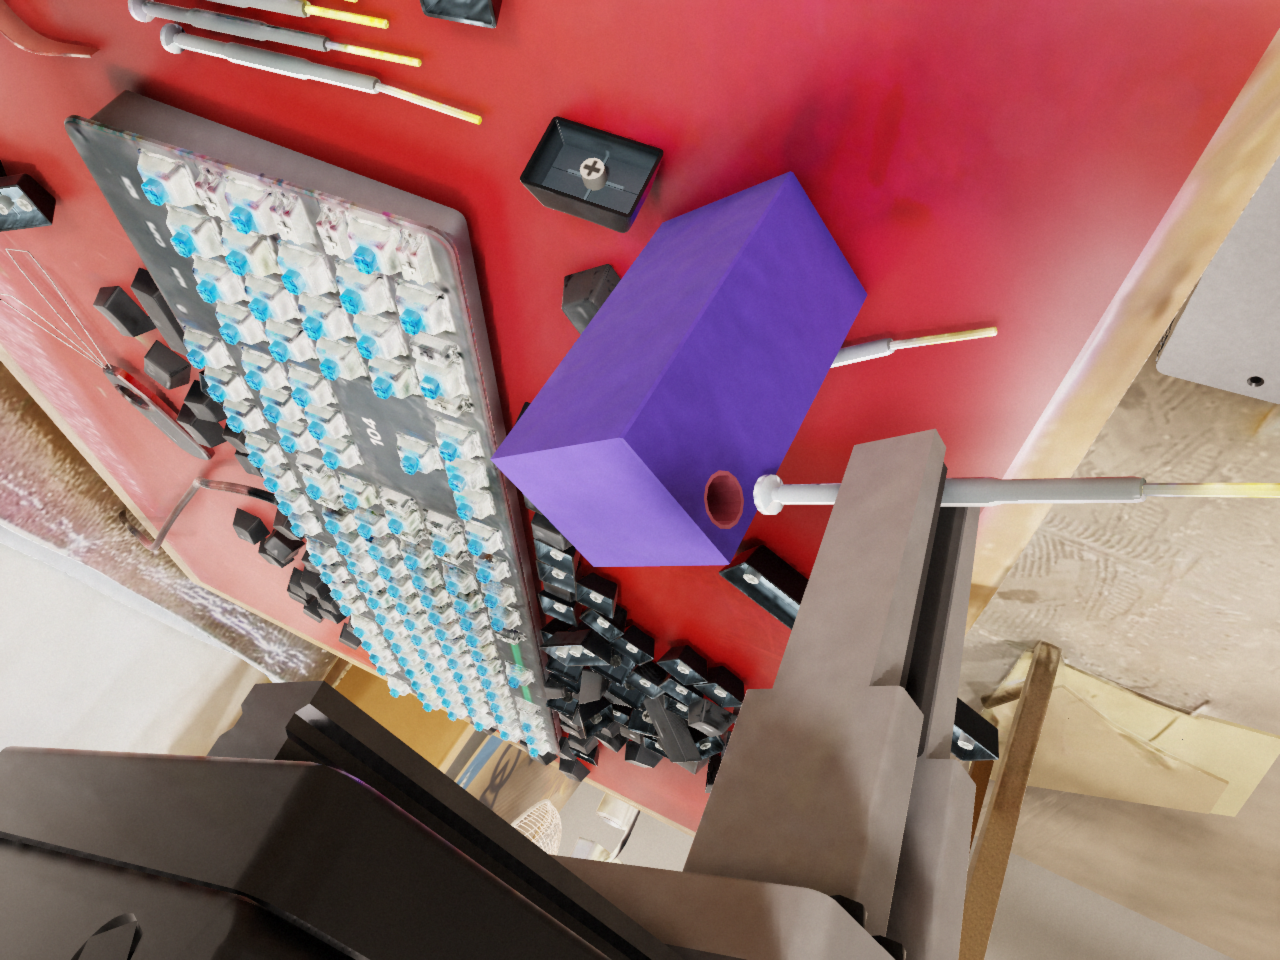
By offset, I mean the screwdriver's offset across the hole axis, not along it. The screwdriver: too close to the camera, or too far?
Too far
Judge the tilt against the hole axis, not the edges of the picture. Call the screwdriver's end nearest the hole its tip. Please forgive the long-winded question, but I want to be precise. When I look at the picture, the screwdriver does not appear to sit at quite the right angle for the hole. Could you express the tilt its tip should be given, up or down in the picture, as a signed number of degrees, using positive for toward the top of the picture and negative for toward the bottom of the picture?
-3.4°
